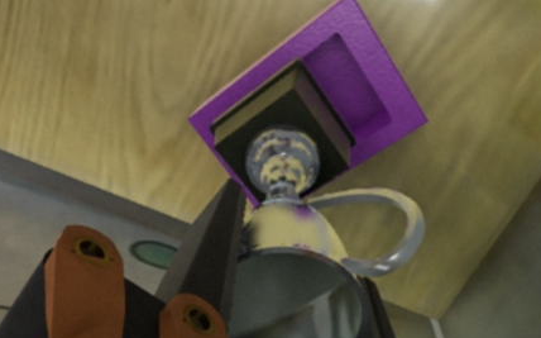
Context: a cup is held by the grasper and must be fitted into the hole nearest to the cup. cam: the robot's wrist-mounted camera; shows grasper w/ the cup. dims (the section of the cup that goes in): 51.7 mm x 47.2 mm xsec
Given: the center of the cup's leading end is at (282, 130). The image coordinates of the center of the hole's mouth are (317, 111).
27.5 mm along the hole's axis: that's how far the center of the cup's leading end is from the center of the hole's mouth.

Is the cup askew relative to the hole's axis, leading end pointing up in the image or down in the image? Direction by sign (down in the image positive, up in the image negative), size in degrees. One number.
-4

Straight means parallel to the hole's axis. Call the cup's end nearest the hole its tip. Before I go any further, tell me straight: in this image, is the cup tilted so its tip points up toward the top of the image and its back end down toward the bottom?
Yes

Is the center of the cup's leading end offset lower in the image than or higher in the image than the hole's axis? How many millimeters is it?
3.6 mm lower

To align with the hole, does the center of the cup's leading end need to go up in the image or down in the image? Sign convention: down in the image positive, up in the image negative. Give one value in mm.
-3.6

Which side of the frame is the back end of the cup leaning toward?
Right

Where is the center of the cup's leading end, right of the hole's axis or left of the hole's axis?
Left

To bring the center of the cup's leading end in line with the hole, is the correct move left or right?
Right

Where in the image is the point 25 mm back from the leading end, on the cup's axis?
(281, 149)

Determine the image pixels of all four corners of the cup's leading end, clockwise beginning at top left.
(210, 123), (299, 54), (356, 137), (268, 195)

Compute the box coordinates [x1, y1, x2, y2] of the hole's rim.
[243, 30, 393, 180]

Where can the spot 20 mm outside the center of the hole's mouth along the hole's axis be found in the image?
(316, 120)

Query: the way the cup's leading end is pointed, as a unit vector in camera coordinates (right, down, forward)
[0.10, -0.52, 0.85]

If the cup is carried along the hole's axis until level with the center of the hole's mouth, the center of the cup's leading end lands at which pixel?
(286, 116)
